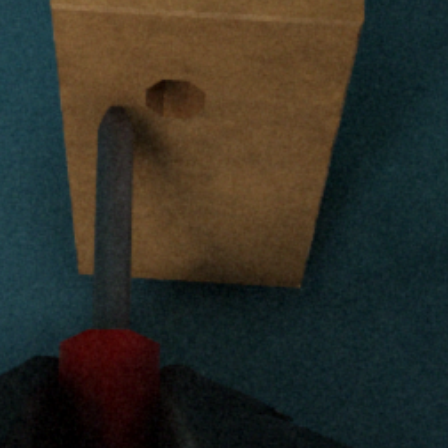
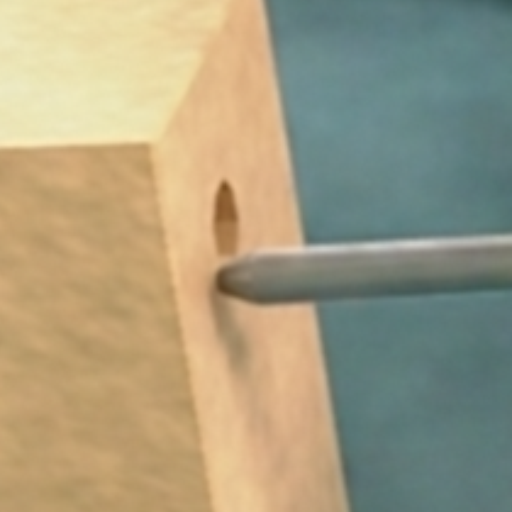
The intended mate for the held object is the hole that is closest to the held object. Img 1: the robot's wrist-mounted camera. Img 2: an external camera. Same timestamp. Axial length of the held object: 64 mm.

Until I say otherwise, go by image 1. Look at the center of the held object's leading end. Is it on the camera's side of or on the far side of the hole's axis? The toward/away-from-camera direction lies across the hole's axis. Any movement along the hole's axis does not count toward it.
far side
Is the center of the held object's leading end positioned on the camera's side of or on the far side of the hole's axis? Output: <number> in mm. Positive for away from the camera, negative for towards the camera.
2.2
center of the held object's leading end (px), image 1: [116, 109]
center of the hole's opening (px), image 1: [175, 99]
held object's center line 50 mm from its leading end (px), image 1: [108, 434]
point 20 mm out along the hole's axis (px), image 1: [165, 222]
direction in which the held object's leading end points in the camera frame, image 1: [0.01, -0.94, 0.33]
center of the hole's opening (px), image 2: [225, 224]
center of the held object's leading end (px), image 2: [217, 280]
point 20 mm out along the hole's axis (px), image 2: [426, 218]
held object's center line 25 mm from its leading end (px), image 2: [474, 266]
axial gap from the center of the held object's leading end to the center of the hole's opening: 1.0 mm
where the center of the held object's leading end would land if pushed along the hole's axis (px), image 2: [207, 280]
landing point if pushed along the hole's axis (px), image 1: [116, 103]
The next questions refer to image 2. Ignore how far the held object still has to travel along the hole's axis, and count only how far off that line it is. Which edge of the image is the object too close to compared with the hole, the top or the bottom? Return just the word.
bottom
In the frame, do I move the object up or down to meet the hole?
up
